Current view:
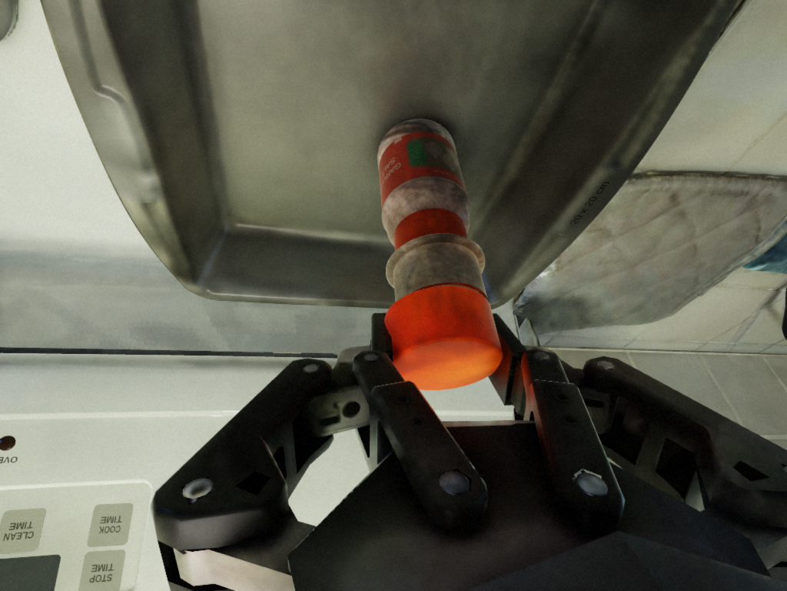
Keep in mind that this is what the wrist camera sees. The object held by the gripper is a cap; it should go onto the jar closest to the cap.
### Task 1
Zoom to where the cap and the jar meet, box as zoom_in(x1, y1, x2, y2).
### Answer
zoom_in(330, 240, 510, 420)
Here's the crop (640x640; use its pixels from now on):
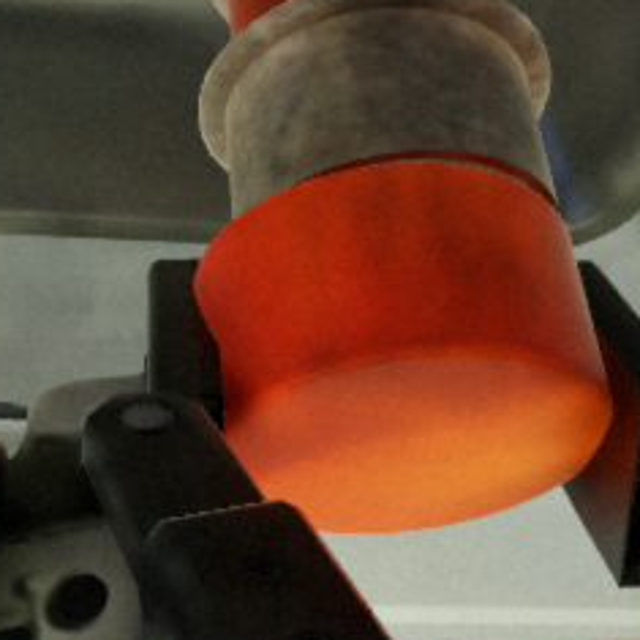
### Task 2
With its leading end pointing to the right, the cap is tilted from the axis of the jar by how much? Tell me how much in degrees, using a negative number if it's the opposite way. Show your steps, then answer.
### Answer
Leading end at (380, 276)
20 mm back along its center line: (405, 433)
If it were straight, that would be at (407, 434)
The difference has a component of 1.8 px to the left
At about 9.38 px/mm, that's 1.8 / 9.38 = 0.2 mm
Its tail end leans asin(0.2 / 20) = 1° that way, so its leading end points to the right
Answer: 1
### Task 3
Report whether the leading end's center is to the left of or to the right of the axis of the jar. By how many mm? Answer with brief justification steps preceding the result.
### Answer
Leading end at (380, 276), jar at (398, 250)
Gap along the axis ≈ 4.6 mm
Pushed straight on, it lands at (375, 243)
Its miss has a component of 21.9 px to the left
Scale that way ≈ 8.51 px/mm
Offset = 21.9 / 8.51 = 2.6 mm
Answer: left, 2.6 mm
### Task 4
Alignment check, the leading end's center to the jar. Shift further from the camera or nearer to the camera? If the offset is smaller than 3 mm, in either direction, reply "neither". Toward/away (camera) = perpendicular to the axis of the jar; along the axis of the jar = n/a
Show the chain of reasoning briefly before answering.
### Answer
Leading end at (380, 276), jar at (398, 250)
Gap along the axis ≈ 4.6 mm
Pushed straight on, it lands at (375, 243)
Its miss has a component of 11.2 px nearer to the camera
Scale that way ≈ 4.65 px/mm
Offset = 11.2 / 4.65 = 2.4 mm
Answer: neither
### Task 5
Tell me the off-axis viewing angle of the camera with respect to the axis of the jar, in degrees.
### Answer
57 degrees
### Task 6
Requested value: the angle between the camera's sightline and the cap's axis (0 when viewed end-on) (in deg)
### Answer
58 degrees
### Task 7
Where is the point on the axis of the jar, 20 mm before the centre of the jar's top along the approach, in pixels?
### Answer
(426, 401)
